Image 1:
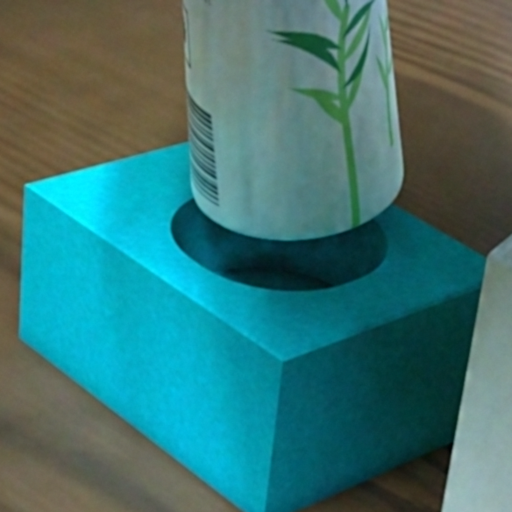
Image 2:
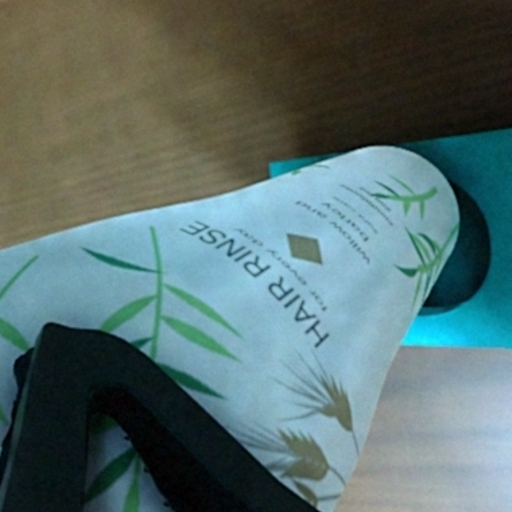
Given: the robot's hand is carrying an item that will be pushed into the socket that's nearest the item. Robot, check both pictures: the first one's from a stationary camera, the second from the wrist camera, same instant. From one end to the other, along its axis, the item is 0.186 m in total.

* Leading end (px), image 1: (297, 184)
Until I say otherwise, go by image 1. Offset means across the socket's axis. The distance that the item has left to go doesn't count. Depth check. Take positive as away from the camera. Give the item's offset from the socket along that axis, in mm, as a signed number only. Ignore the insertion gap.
+11.4
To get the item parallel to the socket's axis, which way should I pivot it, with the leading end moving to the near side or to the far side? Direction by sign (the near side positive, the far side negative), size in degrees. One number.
7
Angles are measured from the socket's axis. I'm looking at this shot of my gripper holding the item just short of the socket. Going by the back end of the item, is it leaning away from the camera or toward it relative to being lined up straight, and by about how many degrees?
Toward the camera, 7°
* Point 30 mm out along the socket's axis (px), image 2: (385, 248)
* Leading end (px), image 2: (382, 217)
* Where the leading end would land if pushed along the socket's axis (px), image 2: (388, 216)
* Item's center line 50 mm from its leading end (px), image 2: (330, 254)
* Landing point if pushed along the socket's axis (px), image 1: (294, 213)
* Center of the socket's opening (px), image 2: (408, 243)
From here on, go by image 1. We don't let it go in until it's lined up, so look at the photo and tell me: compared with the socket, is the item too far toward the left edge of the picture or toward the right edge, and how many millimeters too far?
Toward the right edge, 2.8 mm
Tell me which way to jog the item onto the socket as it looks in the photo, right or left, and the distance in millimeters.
Left, 2.8 millimeters
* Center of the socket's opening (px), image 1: (279, 234)
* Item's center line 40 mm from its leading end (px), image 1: (286, 28)
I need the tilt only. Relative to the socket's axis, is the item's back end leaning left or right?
Left
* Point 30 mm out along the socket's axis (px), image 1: (293, 113)
